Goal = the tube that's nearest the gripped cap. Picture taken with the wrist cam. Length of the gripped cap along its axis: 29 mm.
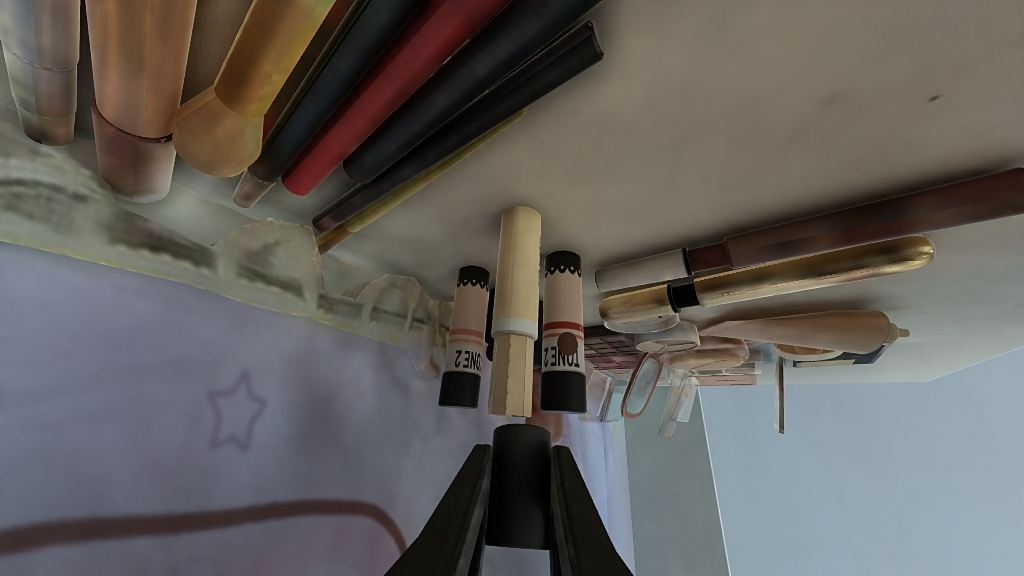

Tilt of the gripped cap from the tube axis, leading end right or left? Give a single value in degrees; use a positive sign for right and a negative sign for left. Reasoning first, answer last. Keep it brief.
Leading end at (522, 431)
20 mm back along its center line: (519, 506)
If it were straight, that would be at (519, 505)
The difference has a component of 0.1 px right
At about 3.46 px/mm, that's 0.1 / 3.46 = 0.0 mm
Its back end leans asin(0.0 / 20) = 0° that way
Answer: 0

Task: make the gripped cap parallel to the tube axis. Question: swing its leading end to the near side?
yes

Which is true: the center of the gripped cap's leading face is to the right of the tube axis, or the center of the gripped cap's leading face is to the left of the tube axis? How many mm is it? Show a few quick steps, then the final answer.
Leading end at (522, 431), tube at (509, 415)
Gap along the axis ≈ 4.4 mm
Pushed straight on, it lands at (523, 416)
Its miss has a component of 13.4 px right
Scale that way ≈ 3.06 px/mm
Offset = 13.4 / 3.06 = 4.4 mm
Answer: right, 4.4 mm
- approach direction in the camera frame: [0.06, -0.91, 0.41]
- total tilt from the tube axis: 14°
